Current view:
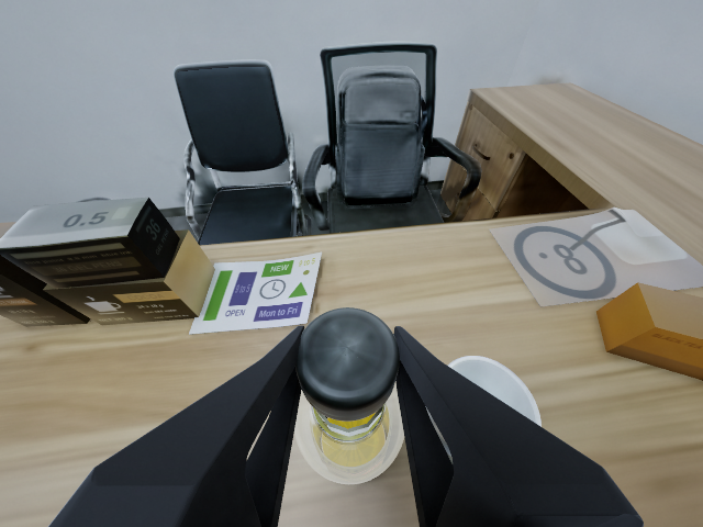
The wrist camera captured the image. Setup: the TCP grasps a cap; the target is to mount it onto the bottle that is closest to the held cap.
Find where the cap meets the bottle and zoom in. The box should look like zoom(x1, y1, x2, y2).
zoom(270, 320, 460, 510)
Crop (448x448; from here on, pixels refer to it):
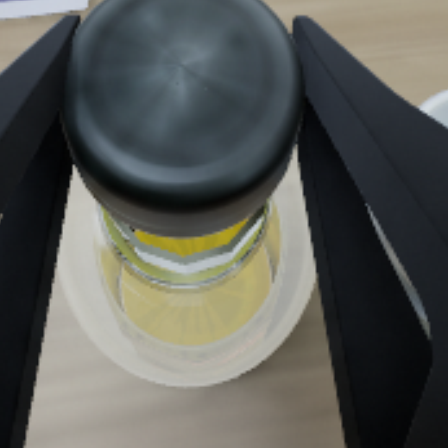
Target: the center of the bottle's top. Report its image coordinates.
(185, 162)
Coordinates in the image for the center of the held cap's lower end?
(182, 111)
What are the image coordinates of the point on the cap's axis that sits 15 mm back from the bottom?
(181, 74)
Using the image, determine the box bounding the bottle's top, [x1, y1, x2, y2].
[100, 77, 273, 263]
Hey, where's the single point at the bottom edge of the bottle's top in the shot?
(185, 265)
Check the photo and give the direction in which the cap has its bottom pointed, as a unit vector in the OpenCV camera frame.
[0.00, 0.71, 0.71]
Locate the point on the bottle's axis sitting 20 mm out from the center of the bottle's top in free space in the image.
(183, 132)
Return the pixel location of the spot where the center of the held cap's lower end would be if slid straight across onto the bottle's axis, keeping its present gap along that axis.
(183, 133)
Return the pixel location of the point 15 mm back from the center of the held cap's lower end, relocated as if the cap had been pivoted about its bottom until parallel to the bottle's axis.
(180, 82)
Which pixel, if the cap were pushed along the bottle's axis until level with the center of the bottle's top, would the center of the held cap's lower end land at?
(185, 142)
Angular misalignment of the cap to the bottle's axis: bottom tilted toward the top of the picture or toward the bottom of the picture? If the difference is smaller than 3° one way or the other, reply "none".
down
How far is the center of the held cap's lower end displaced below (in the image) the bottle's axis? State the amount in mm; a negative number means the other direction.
-3.8
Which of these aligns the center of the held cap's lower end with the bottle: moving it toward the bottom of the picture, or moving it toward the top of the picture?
down
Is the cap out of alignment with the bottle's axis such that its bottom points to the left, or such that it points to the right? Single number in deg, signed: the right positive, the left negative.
-1
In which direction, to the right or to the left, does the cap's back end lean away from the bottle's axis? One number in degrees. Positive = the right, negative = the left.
1
